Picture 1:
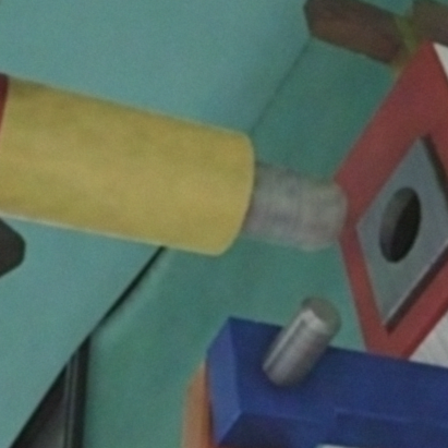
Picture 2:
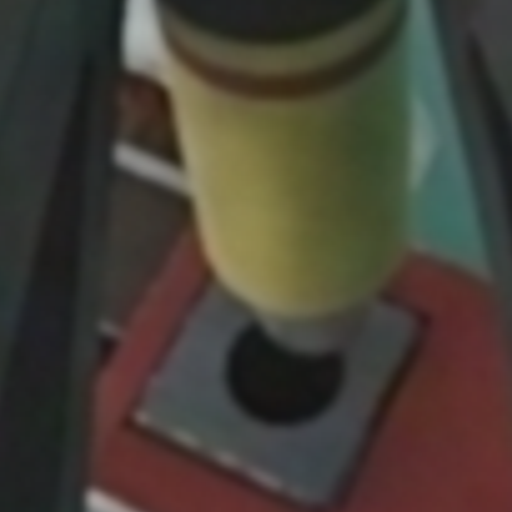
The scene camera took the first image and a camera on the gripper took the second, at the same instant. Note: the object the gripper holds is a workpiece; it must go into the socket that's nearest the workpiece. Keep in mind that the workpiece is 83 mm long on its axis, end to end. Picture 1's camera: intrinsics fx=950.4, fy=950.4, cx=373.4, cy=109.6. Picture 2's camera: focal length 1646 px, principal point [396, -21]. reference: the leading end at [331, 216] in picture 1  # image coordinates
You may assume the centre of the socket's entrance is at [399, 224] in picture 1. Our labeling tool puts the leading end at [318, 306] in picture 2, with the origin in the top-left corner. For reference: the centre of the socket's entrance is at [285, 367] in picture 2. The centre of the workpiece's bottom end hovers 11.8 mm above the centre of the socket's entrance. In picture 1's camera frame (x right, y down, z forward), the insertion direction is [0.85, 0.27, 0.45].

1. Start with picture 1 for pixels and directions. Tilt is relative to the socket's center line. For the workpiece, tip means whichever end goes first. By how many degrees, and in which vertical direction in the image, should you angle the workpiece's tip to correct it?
2° down
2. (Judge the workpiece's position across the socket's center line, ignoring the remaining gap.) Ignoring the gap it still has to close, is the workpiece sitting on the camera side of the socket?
No
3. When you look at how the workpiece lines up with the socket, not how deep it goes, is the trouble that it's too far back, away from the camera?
Yes
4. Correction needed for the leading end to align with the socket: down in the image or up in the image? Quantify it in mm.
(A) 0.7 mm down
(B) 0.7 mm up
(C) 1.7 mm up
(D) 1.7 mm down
C
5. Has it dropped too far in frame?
Yes
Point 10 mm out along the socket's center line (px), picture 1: [354, 212]
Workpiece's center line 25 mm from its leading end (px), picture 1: [207, 189]
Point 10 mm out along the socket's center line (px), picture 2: [280, 335]
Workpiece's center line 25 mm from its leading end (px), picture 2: [306, 201]
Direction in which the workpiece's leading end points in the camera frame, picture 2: [0.01, 0.59, 0.81]
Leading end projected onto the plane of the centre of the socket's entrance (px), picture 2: [322, 345]
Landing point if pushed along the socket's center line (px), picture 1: [384, 230]
